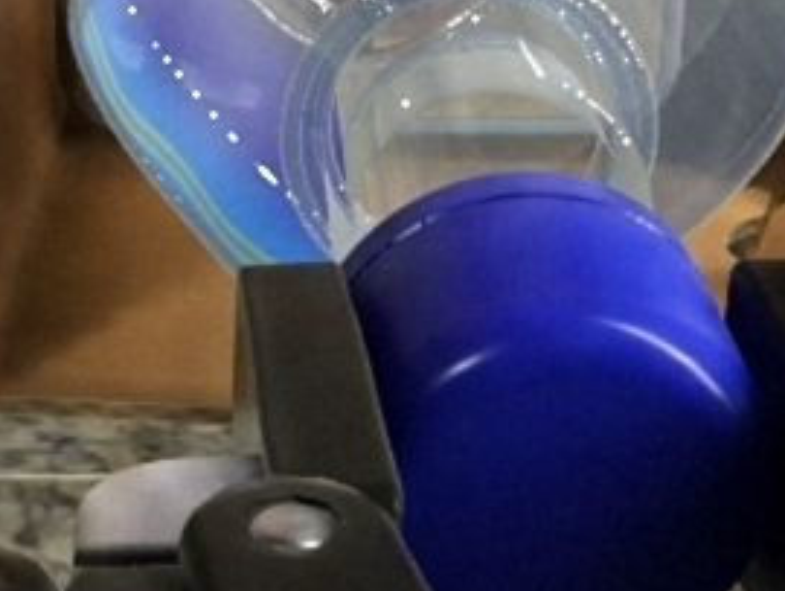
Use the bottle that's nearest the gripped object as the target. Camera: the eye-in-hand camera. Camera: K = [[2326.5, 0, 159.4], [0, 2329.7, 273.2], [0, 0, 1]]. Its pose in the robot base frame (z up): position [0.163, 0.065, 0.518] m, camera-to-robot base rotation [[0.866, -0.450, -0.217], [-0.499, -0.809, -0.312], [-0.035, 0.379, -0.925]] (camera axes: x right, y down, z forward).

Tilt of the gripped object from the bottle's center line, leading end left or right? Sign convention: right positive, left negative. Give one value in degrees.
-2
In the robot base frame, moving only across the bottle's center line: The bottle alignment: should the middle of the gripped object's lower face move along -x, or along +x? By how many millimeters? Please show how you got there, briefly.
Move right ≈ 1.2 mm, along [0.97, -0.23, 0.00]
Move to the far side ≈ -5.9 mm, along [-0.23, -0.97, 0.00]
x: 1.2 × 0.97 + -5.9 × -0.23 = 2.5 mm
Answer: 2.5 mm +x
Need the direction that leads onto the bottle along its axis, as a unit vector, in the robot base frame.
[0.00, 0.00, -1.00]
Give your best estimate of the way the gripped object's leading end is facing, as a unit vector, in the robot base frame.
[-0.01, 0.11, -0.99]
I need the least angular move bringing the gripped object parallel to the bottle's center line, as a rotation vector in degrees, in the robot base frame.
[-6, -1, 0]
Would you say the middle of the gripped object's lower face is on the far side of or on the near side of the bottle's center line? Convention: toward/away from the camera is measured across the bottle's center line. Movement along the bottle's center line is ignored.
far side
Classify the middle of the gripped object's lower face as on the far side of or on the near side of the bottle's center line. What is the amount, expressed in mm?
5.9 mm to the far side
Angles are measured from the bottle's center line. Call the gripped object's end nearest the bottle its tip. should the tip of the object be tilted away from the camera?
yes
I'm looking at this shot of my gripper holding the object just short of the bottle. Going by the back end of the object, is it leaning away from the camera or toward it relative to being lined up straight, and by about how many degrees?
Away from the camera, 6°
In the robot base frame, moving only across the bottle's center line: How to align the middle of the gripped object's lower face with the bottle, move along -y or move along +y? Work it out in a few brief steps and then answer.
Move right ≈ 1.2 mm, along [0.97, -0.23, 0.00]
Move to the far side ≈ -5.9 mm, along [-0.23, -0.97, 0.00]
y: 1.2 × -0.23 + -5.9 × -0.97 = 5.4 mm
Answer: +y
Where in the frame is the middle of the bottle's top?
(491, 225)
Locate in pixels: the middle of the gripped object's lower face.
(509, 354)
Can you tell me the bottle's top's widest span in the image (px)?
327
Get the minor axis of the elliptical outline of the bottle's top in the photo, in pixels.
297
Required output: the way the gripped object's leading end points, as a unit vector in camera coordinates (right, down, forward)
[-0.03, -0.46, 0.89]
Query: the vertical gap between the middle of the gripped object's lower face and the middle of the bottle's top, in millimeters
11.2
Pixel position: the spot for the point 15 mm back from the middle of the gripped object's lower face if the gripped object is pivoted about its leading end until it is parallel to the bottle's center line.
(531, 443)
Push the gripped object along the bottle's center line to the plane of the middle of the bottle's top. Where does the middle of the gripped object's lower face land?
(494, 296)
